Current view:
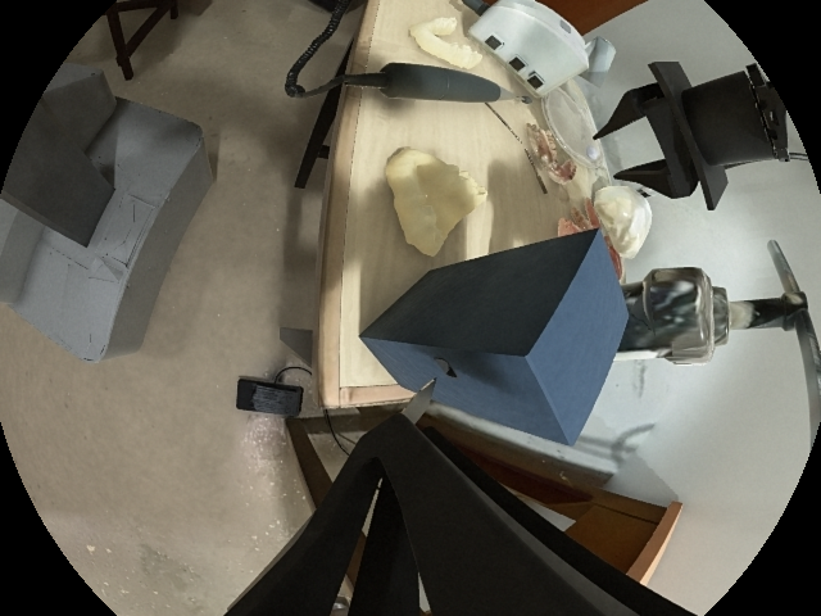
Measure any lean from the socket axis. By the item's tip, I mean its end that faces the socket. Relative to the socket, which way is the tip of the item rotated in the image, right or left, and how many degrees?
Left, 6 degrees

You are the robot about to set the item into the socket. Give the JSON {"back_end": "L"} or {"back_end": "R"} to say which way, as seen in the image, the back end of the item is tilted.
{"back_end": "R"}

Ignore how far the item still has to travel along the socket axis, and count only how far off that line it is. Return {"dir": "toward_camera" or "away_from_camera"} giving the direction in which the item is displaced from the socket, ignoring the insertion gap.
{"dir": "toward_camera"}

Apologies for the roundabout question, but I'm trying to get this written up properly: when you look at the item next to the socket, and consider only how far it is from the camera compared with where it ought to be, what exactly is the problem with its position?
It's too close to the camera
